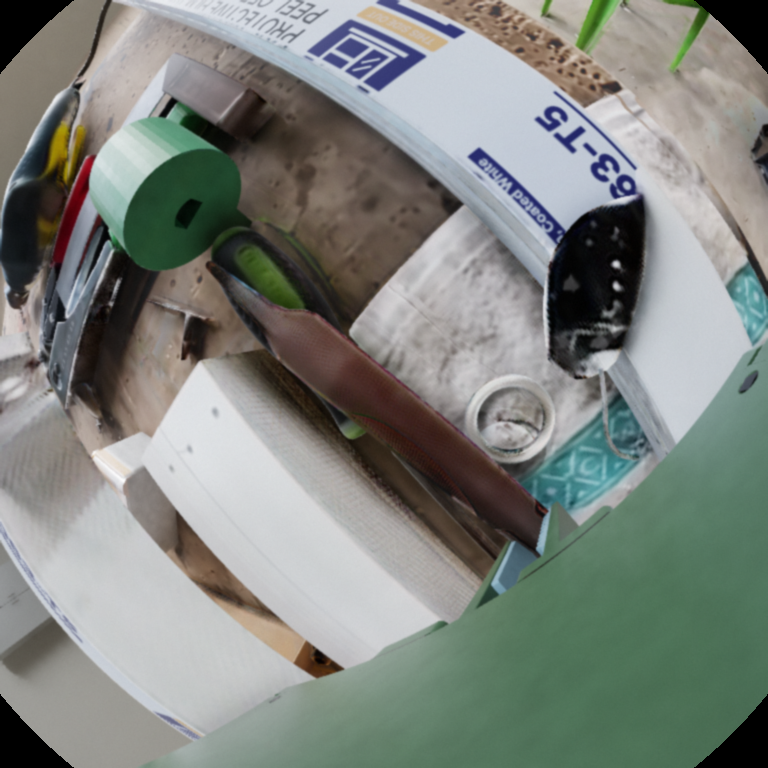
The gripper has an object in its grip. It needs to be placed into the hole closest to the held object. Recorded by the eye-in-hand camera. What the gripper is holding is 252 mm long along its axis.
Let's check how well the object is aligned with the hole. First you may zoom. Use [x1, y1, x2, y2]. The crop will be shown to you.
[100, 160, 270, 330]
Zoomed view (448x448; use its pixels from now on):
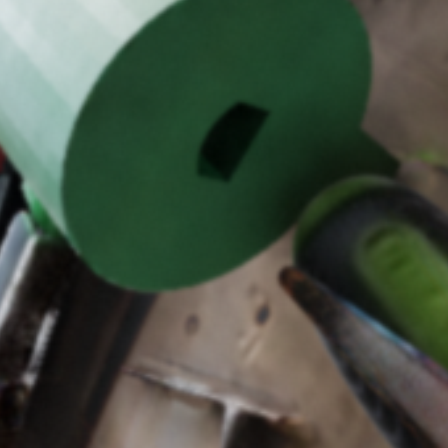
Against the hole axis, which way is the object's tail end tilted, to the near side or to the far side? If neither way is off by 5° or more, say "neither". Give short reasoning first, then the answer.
If it were straight, the object would be seen about 52° from end-on
It's seen about 59° from end-on
Its tail end leans 59 - 52 = 7° to the far side, so its leading end points to the near side
=> Far side
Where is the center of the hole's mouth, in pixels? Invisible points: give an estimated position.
(228,141)
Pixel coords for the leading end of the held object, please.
(284,272)
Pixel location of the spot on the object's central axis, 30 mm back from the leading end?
(423,395)
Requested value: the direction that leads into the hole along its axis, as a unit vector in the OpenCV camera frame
[-0.74, -0.67, 0.04]
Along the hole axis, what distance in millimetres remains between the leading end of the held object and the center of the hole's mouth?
28.9 mm
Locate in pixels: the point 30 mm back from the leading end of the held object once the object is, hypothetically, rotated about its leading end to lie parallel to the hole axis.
(408,396)
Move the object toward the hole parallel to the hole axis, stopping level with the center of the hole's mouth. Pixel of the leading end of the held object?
(192,179)
